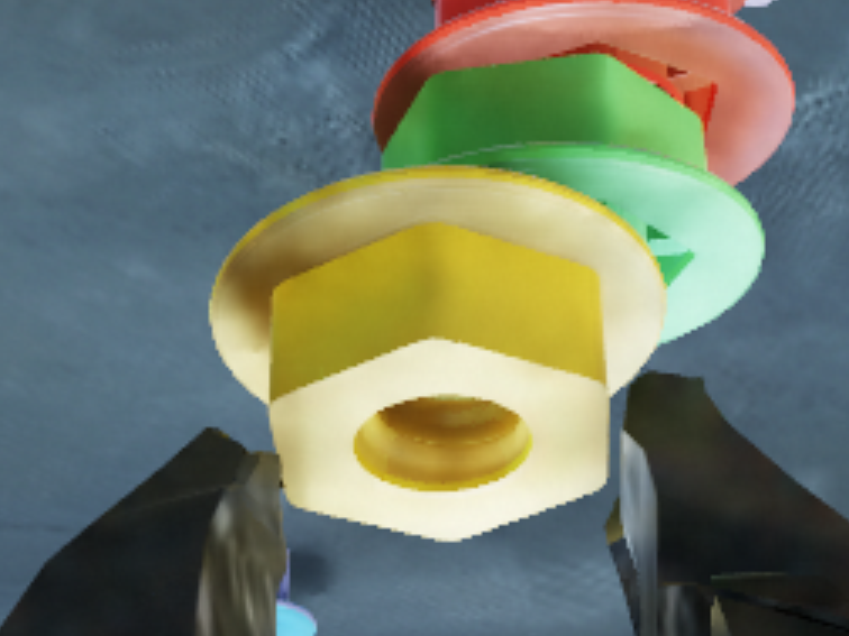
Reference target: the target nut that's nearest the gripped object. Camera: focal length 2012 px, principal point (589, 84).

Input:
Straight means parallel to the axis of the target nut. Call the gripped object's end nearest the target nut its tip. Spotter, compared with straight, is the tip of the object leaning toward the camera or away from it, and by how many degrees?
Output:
Away from the camera, 9°
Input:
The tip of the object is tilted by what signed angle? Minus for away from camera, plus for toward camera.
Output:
-9°
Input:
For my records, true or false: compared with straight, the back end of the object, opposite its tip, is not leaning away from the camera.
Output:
True
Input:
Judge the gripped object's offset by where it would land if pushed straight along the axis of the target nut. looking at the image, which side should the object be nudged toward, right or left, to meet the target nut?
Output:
right
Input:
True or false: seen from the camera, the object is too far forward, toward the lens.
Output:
True
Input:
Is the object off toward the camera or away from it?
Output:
toward
